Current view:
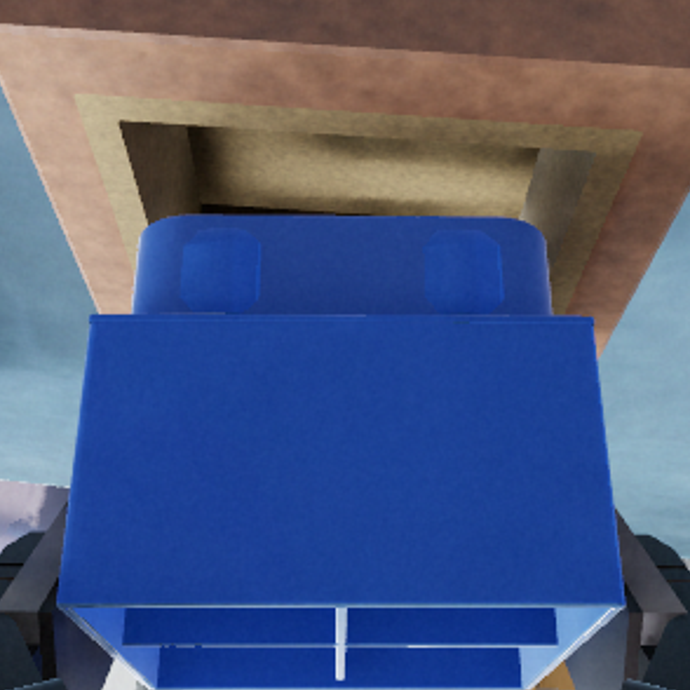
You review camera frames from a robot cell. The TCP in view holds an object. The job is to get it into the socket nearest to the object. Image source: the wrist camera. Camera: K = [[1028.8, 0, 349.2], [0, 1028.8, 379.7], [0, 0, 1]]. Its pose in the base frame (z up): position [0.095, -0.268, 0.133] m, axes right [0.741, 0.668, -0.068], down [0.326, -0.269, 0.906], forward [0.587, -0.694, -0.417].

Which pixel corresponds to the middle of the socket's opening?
(351, 261)
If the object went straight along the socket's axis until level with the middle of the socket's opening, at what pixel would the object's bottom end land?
(347, 247)
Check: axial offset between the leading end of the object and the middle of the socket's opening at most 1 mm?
no
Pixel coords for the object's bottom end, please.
(341, 315)
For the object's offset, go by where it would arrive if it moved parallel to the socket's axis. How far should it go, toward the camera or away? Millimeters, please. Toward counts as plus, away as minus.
-4.2 mm
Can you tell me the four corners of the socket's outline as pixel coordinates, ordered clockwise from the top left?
(117, 120), (597, 151), (517, 361), (180, 337)
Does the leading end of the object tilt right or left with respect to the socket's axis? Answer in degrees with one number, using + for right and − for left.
-4.0
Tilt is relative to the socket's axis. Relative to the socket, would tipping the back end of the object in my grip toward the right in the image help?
No
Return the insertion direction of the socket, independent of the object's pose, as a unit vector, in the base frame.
[0.00, 0.00, -1.00]
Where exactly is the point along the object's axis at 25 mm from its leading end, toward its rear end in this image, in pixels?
(341, 461)
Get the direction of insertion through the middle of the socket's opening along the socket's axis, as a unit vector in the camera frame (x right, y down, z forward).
[0.07, -0.91, 0.42]
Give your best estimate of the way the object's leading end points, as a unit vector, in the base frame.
[-0.05, -0.05, -1.00]
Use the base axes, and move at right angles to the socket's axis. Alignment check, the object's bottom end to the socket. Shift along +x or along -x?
+x
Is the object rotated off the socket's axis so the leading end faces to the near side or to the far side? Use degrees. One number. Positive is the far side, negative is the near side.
0.4
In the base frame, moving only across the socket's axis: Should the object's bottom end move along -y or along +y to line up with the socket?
-y
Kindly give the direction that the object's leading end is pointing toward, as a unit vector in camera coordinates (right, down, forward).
[0.00, -0.91, 0.42]
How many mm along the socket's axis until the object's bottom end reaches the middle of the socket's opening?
12.9 mm
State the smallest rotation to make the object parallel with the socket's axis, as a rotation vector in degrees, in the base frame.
[3, -3, 0]
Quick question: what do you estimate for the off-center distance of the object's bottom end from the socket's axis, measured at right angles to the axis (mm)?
4.3
